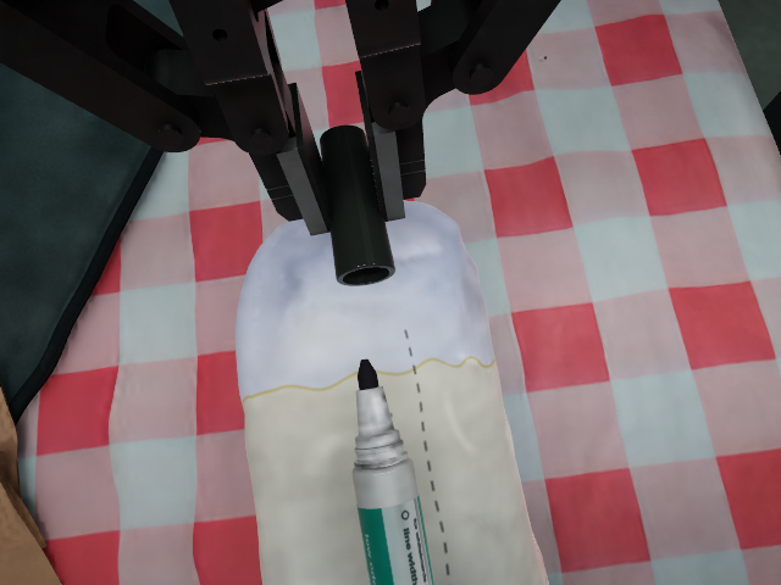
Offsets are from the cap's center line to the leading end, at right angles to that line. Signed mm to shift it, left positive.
-4.2 mm

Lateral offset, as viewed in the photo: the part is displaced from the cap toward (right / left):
Left

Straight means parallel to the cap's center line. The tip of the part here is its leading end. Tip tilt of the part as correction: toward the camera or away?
As correction, the tip should be tilted 11° away from the camera.

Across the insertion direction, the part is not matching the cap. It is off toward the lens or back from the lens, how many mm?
Toward the lens, 2.8 mm.

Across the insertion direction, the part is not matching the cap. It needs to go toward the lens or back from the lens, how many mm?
Back from the lens, 2.8 mm.
